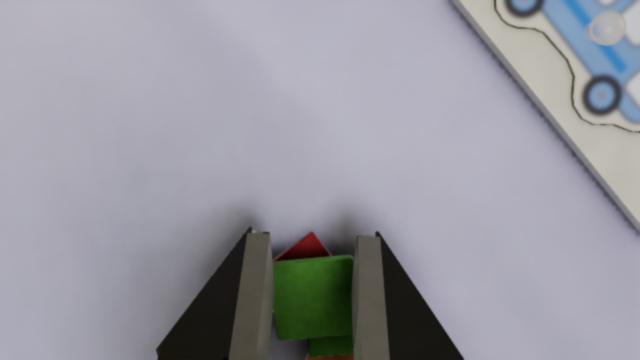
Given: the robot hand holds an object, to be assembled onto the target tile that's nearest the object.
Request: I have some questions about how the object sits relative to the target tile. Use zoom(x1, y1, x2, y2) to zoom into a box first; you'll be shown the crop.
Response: zoom(210, 130, 440, 360)
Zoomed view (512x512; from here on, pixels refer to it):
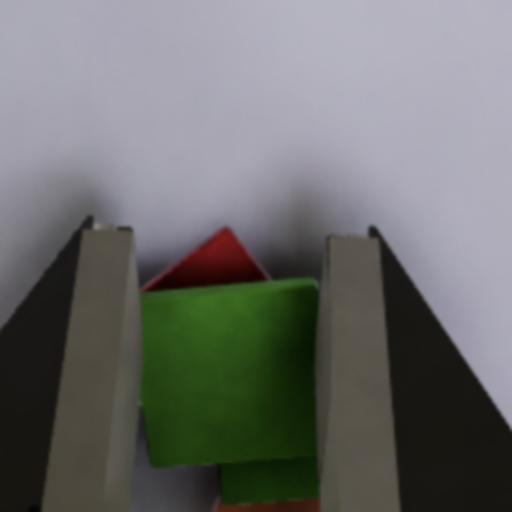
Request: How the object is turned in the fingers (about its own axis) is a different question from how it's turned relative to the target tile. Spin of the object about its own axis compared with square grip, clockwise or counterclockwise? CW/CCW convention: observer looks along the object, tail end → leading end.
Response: Counterclockwise
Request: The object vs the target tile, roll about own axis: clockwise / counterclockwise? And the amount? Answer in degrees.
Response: Counterclockwise, 1.3°
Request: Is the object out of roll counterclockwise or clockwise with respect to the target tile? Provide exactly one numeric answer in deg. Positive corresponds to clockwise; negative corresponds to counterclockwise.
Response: -1.3
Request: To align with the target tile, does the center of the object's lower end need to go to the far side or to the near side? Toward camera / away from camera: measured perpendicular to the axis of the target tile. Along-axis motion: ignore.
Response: Far side
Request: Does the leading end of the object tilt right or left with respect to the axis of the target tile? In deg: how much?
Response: Right, 2.2°
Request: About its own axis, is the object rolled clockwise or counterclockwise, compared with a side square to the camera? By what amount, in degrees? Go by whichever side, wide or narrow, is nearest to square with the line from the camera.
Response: Counterclockwise, 8.6°
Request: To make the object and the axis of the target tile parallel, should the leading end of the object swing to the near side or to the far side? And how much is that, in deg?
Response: Far side, 5.7°
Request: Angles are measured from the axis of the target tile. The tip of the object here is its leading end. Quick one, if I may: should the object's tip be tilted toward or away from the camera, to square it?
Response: Away
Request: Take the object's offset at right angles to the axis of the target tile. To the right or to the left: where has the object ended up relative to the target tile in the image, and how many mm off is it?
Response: To the left, 9.4 mm
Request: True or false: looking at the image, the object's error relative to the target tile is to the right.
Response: False
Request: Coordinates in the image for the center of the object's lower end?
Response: (232, 369)
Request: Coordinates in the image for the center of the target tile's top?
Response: (303, 416)
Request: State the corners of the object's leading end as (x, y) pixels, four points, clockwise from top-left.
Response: (128, 293), (316, 275), (332, 442), (152, 458)
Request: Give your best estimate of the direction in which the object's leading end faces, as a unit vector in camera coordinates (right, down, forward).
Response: [0.01, -0.27, 0.96]
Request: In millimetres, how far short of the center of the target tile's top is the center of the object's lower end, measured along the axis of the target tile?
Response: 2.6 mm
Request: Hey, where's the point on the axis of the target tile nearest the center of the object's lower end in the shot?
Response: (305, 425)
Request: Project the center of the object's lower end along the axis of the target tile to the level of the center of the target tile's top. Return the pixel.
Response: (232, 361)
